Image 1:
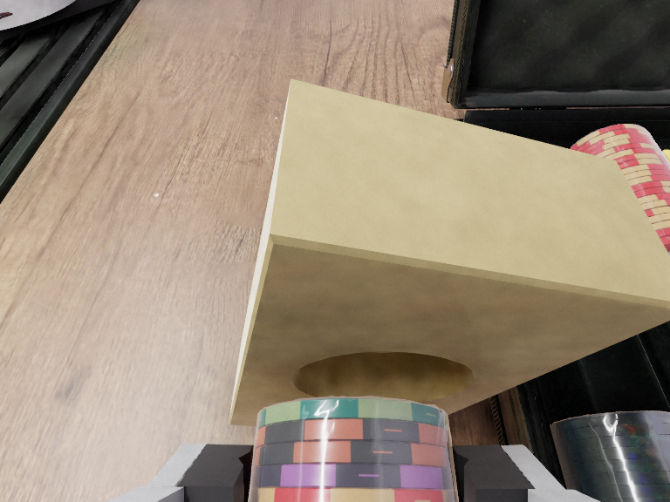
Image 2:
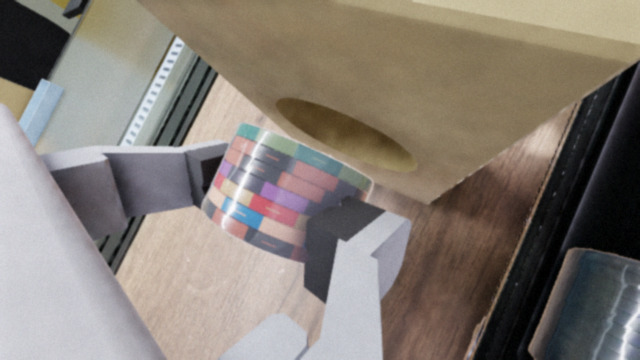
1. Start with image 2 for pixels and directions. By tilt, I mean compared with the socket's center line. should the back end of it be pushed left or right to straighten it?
left
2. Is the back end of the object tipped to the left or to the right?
right
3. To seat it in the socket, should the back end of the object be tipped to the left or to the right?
left
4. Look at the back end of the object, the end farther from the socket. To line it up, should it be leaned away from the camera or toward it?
Toward it
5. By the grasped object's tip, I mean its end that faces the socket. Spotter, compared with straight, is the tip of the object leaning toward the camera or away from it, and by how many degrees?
Toward the camera, 2°
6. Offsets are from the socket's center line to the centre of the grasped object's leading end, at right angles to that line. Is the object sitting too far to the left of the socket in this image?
Yes
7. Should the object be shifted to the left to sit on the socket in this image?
No
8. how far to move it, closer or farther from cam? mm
closer, 2 mm
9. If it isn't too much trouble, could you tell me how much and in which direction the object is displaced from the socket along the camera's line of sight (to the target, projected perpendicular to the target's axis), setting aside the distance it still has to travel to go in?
2 mm away from the camera
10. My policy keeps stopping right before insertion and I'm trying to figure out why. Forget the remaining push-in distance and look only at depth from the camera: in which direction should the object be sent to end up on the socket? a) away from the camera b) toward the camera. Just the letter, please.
b
